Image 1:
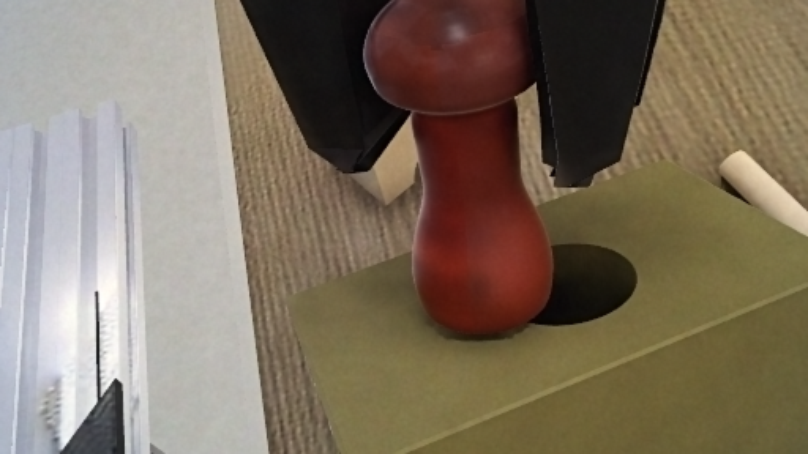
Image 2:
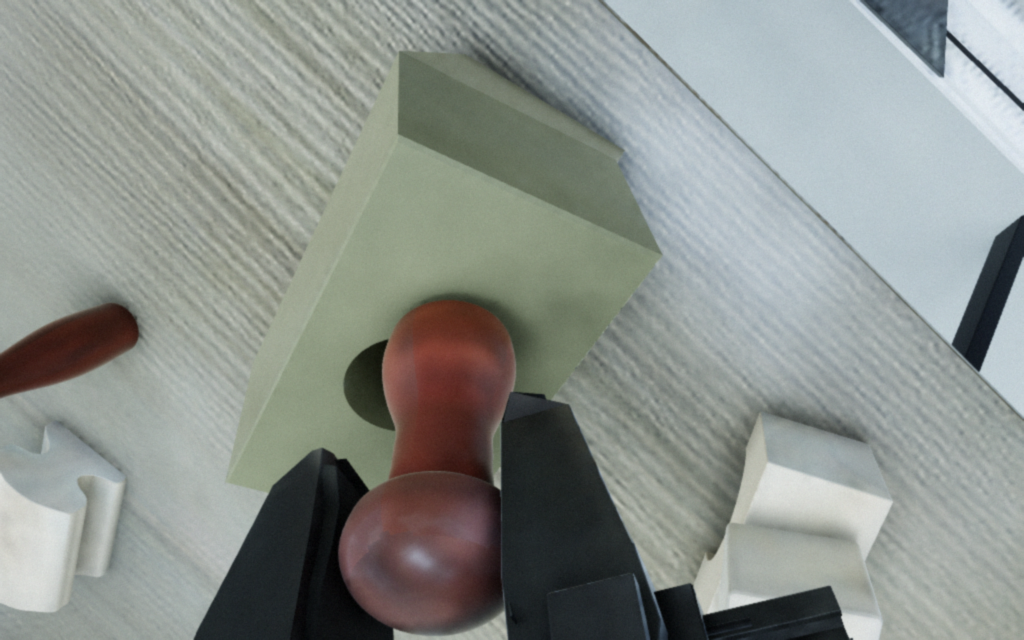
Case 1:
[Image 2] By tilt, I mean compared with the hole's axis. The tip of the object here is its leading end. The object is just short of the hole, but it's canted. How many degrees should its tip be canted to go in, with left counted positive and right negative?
+5°

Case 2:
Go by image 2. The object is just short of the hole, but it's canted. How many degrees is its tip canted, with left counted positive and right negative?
-5°

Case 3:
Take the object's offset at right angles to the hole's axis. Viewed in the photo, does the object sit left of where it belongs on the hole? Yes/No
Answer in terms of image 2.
No

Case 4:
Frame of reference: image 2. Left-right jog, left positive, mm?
9 mm

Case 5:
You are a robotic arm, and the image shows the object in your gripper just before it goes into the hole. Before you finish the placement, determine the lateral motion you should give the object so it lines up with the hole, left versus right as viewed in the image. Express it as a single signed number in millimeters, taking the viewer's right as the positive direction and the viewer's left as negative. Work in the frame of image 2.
-9 mm

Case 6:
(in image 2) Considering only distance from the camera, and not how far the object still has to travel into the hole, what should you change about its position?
Move it farther from the camera

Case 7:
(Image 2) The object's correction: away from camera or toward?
Away from the camera.
